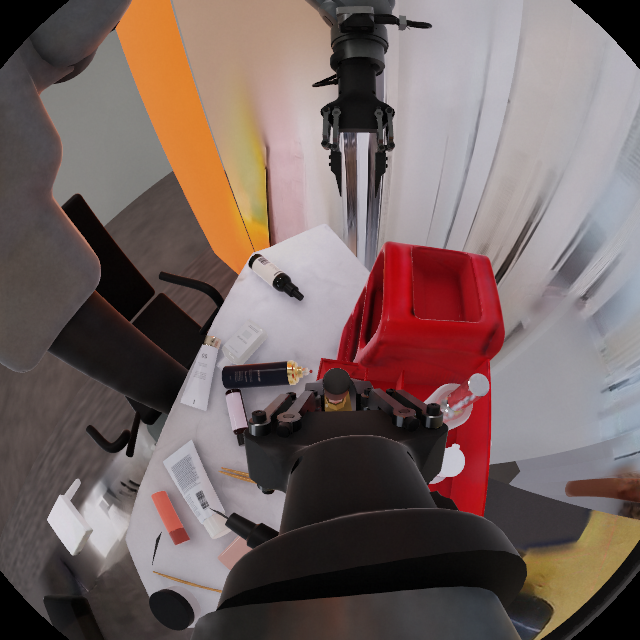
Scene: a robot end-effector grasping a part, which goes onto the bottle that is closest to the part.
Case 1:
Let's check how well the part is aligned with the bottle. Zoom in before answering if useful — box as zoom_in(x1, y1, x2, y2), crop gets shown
zoom_in(300, 350, 400, 450)
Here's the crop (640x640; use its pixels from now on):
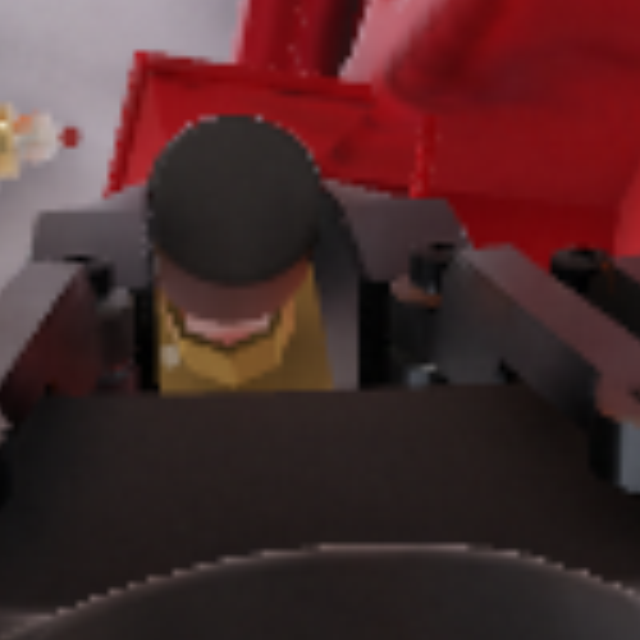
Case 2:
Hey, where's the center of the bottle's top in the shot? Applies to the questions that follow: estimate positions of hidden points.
[225, 292]
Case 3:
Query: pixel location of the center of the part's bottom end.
[228, 245]
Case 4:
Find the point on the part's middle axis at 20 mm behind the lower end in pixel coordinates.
[234, 204]
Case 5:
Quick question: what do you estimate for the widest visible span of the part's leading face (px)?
167 px
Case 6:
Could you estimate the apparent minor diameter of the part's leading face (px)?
159 px
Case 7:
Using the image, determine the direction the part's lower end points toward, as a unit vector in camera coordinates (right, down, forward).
[0.02, 0.48, 0.88]
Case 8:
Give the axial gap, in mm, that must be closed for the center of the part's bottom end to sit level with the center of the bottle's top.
Can't tell exactly at this size: probably 1 to 26 mm. A closer look would settle it.
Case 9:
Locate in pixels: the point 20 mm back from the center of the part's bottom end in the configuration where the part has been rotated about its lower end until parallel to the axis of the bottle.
[221, 199]
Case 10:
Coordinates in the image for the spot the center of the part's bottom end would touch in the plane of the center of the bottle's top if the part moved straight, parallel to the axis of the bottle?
[230, 254]
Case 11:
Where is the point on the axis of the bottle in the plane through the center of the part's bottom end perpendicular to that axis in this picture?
[224, 283]
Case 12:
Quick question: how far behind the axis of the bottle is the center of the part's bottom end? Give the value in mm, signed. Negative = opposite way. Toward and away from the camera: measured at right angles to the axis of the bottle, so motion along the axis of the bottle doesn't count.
5
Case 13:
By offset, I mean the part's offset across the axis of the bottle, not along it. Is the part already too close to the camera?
No
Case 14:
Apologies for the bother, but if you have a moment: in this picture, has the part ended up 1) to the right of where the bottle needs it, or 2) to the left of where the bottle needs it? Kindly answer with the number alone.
1
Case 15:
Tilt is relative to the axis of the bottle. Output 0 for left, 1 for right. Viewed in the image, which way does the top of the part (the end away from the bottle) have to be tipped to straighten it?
0
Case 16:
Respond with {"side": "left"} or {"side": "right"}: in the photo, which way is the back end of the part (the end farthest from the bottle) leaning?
{"side": "right"}
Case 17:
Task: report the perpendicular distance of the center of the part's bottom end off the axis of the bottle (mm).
5 mm
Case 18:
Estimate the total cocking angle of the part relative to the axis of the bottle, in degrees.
5°
